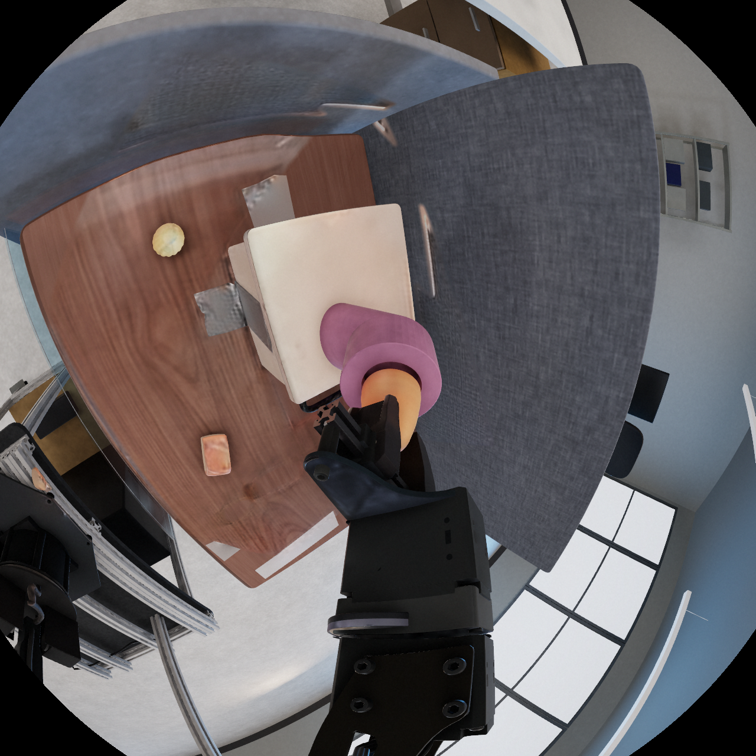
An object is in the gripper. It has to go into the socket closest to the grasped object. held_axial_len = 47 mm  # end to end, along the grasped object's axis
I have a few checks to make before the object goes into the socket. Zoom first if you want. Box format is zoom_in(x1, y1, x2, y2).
zoom_in(330, 310, 450, 430)
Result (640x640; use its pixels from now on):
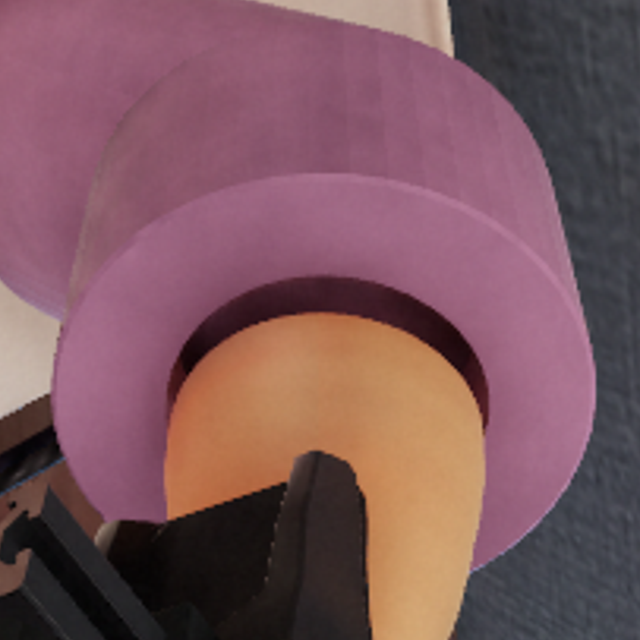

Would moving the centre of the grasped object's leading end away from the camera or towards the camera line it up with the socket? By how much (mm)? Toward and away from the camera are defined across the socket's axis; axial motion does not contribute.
towards, 2.3 mm

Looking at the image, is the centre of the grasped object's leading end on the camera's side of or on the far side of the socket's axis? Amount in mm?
far side, 2.3 mm

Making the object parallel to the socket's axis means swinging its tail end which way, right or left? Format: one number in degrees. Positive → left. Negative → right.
-1
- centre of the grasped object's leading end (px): (322, 441)
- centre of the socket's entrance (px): (323, 415)
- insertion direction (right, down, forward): [0.03, -0.59, 0.81]
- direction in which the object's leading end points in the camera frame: [0.04, -0.59, 0.81]
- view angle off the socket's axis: 38 degrees
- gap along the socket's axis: 1.9 mm
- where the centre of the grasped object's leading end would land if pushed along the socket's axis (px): (322, 430)
